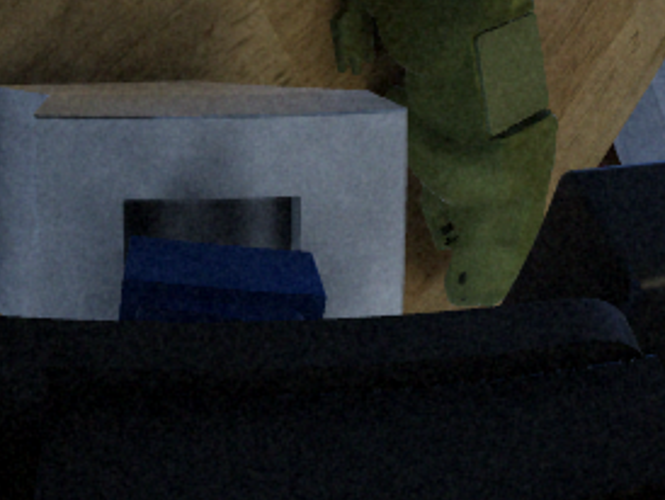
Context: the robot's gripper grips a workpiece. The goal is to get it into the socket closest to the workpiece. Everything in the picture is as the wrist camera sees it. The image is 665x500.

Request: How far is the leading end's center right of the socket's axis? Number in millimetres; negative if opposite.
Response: -1.8
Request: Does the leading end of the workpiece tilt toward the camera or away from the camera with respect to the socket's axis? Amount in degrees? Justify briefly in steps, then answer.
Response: If it were straight, the workpiece would be seen about 21° from end-on
It's seen about 26° from end-on
Its back end leans 26 - 21 = 5° away from the camera, so its leading end points toward the camera
Answer: Toward, 5°
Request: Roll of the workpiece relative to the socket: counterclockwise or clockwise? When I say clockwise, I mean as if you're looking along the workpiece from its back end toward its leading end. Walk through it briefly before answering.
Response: Across its leading end, its midline runs from (122, 314) to (300, 330)
Matched to the socket, that would run from (121, 323) to (301, 321)
So it's rolled about 7° clockwise
Answer: Clockwise
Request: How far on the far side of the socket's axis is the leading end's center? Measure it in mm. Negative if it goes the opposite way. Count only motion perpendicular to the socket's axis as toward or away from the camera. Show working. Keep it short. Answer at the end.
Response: Leading end at (211, 323), socket at (212, 282)
Gap along the axis ≈ 7.5 mm
Pushed straight in, it lands at (208, 310)
Its miss has a component of 26.0 px away from the camera
Scale that way ≈ 4.92 px/mm
Offset = 26.0 / 4.92 = 5.3 mm
Answer: 5.3
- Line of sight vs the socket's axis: 19°
